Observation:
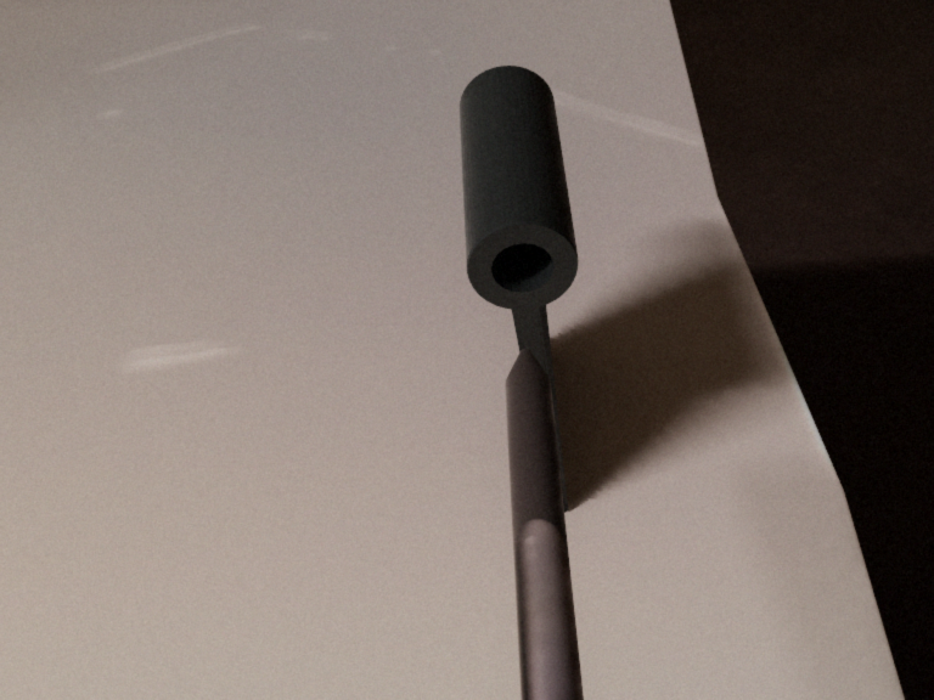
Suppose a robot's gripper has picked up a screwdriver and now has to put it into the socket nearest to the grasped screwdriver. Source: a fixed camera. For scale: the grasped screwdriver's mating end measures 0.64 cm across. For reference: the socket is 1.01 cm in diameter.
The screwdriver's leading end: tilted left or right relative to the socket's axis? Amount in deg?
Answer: 0°

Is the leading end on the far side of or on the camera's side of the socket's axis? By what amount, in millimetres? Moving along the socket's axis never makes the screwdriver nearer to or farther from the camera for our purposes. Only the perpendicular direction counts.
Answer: 4.1 mm to the camera's side

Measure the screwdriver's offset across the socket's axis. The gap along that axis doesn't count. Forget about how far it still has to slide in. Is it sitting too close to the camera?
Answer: Yes

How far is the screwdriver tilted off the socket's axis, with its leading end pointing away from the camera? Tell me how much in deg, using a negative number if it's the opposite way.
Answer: 8
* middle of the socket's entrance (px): (522, 268)
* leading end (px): (525, 352)
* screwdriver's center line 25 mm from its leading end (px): (533, 462)
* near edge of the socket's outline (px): (520, 243)
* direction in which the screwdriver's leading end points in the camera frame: [-0.01, -0.57, 0.82]

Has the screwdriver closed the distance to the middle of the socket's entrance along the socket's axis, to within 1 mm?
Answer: no
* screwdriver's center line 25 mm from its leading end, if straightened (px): (537, 482)
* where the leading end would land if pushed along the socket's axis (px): (515, 249)
